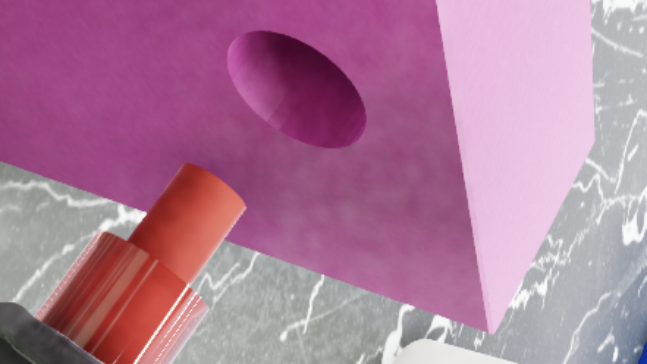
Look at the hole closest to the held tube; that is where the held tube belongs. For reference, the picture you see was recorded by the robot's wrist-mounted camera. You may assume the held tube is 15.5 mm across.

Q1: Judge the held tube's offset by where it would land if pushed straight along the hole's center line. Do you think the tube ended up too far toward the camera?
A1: No
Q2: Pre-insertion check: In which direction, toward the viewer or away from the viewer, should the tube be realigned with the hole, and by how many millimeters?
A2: Toward the viewer, 3.4 mm
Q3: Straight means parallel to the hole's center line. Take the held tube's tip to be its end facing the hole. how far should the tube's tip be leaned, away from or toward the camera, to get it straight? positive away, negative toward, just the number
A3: +13°
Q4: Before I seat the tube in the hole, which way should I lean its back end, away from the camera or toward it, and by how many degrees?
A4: Toward the camera, by 13 degrees.
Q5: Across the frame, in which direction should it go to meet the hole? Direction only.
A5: right
